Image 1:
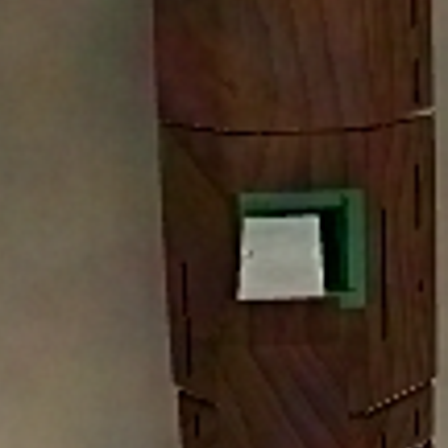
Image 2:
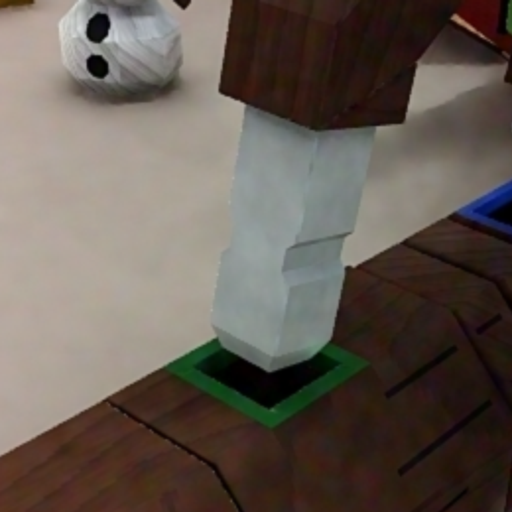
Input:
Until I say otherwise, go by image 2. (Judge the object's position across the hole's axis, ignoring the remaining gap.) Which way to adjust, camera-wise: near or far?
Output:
Far.
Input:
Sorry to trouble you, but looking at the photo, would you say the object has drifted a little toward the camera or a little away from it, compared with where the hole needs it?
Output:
toward
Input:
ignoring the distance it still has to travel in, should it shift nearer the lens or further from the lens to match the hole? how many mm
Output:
further from the lens, 4.9 mm
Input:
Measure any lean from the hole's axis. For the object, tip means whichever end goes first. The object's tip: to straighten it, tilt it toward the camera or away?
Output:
Away, by 9°.
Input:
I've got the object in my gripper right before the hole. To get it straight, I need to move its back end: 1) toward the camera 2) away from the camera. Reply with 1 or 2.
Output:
1
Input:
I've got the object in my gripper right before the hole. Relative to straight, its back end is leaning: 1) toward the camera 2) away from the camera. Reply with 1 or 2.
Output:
2
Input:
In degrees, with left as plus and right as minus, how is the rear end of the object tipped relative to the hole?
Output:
-10°
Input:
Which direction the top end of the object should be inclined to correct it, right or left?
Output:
It should be inclined to the left.
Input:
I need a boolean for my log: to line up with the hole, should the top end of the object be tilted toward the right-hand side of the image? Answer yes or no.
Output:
no
